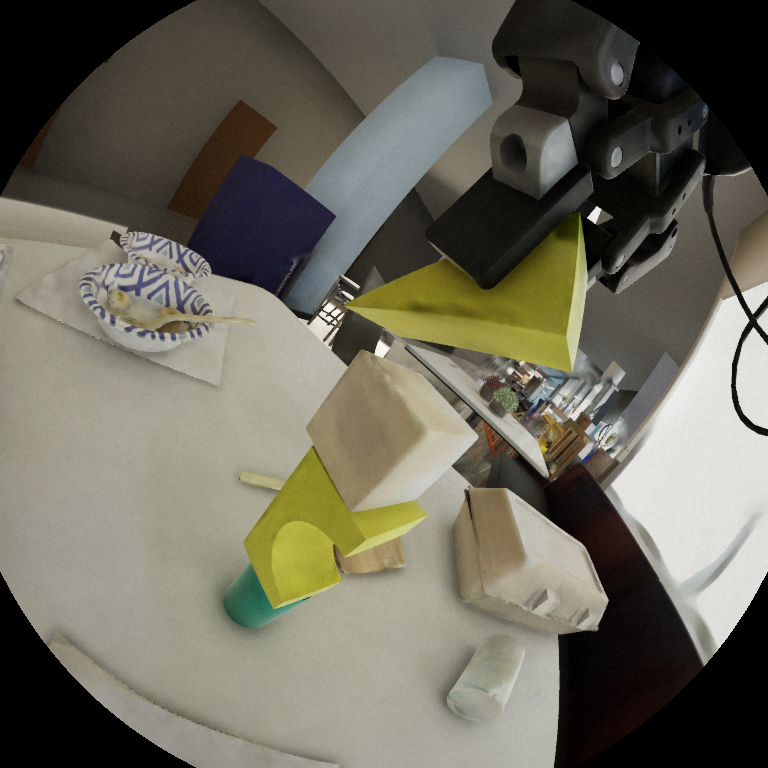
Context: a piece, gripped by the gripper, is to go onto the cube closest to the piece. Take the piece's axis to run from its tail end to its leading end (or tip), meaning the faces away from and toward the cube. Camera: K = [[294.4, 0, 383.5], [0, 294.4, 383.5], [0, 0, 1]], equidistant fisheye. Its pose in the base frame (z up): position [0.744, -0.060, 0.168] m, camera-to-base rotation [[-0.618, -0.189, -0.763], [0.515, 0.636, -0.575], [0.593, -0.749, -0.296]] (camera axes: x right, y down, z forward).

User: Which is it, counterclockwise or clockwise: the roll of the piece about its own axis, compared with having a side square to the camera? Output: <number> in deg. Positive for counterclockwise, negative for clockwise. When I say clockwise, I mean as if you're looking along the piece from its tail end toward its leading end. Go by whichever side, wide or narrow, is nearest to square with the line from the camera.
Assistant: -29

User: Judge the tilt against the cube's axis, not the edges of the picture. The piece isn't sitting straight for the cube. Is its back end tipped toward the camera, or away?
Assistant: Away

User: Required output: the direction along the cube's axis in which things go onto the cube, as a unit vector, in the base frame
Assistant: [0.00, 0.00, -1.00]

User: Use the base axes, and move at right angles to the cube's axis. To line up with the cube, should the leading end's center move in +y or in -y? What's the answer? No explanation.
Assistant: +y

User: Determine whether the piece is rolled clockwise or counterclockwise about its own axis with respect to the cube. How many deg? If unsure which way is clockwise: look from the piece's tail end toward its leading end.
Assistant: 0 degrees

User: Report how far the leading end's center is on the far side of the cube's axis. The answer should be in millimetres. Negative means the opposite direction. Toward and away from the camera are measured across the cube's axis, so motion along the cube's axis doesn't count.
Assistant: 6

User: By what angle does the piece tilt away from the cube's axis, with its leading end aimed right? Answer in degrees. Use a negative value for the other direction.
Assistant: 22

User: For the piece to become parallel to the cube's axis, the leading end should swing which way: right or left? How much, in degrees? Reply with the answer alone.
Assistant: 22 degrees left

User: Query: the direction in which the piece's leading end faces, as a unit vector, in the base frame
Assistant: [0.01, 0.45, -0.89]
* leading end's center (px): [456, 335]
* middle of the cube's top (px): [424, 394]
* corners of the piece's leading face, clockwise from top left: [343, 305], [566, 335], [572, 373], [400, 336]
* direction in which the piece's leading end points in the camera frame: [-0.31, 0.95, 0.00]
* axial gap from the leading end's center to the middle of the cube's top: 17 mm
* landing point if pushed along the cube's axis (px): [417, 382]
